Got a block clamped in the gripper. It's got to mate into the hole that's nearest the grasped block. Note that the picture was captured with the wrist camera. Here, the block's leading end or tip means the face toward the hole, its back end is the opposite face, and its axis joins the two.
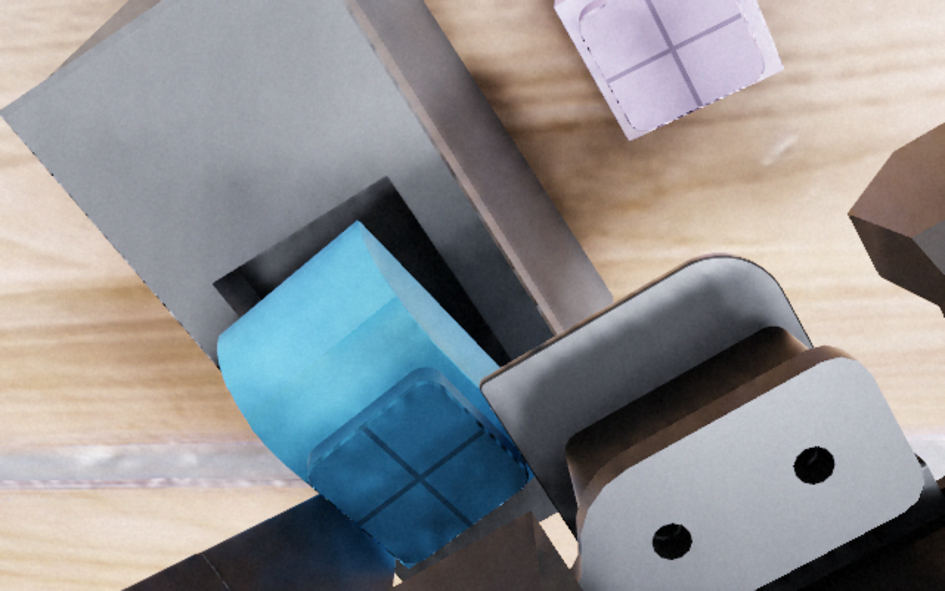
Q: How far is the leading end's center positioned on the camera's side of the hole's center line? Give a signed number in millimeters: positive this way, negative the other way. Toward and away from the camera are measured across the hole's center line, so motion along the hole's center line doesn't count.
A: -3.0
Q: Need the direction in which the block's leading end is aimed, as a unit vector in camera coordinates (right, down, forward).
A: [-0.12, -0.42, 0.90]
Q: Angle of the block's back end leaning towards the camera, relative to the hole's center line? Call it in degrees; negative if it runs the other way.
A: 0
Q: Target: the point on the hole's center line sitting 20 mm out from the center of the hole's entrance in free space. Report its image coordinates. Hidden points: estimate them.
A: [384, 401]
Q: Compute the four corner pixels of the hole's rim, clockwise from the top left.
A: [211, 283], [386, 175], [536, 396], [378, 486]
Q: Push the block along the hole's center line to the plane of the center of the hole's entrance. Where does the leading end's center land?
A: [382, 357]
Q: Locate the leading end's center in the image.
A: [382, 370]
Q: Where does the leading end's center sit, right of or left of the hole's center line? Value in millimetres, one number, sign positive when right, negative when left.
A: -0.1
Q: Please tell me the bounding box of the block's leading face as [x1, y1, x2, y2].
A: [218, 219, 533, 499]
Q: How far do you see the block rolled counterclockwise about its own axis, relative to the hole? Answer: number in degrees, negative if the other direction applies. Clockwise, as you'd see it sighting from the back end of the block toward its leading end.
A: 8
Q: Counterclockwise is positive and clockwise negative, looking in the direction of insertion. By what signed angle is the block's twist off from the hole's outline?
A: +8°
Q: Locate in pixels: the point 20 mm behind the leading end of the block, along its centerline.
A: [385, 434]
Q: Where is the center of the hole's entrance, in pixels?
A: [382, 343]
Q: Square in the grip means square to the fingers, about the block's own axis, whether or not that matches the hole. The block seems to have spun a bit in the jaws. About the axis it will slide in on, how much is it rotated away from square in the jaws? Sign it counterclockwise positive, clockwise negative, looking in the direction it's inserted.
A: 8°
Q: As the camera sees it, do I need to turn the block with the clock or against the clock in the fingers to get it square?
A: with
